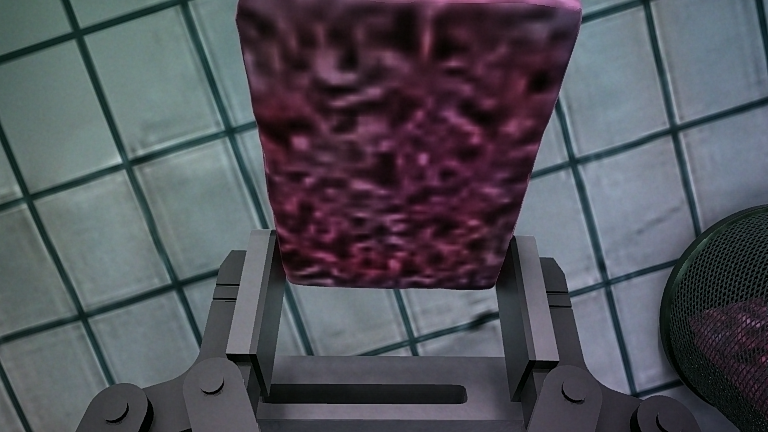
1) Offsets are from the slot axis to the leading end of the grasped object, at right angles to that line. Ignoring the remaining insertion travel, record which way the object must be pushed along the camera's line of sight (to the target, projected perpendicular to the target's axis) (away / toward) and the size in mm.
Toward, 16.8 mm
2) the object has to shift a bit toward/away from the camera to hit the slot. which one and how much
toward, 16.8 mm
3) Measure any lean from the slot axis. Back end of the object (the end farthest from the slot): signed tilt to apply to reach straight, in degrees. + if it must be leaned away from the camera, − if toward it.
11.4°
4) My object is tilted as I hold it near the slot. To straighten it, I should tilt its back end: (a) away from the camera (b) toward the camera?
a
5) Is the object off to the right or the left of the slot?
It's off to the right.
